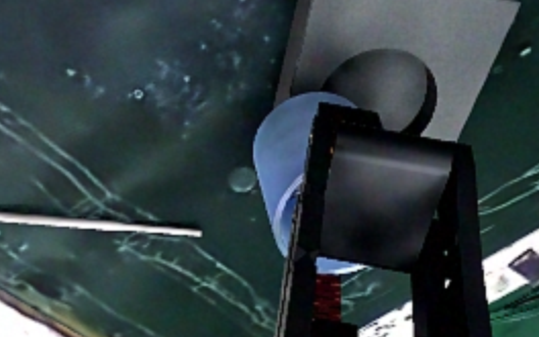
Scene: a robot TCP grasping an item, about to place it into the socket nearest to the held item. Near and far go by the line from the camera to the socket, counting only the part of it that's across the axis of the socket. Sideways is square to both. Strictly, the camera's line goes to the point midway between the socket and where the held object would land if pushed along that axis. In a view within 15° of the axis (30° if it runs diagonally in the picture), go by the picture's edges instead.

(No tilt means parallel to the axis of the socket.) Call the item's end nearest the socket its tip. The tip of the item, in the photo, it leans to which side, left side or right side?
left
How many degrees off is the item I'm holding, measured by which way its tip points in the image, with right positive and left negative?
-6°
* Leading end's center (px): (311,146)
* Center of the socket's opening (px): (376,107)
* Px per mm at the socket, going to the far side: 1.7
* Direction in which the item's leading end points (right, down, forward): [-0.21, -0.49, 0.85]
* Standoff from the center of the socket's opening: 12 mm
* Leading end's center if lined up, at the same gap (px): (383,119)
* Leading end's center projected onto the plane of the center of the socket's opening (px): (307,134)
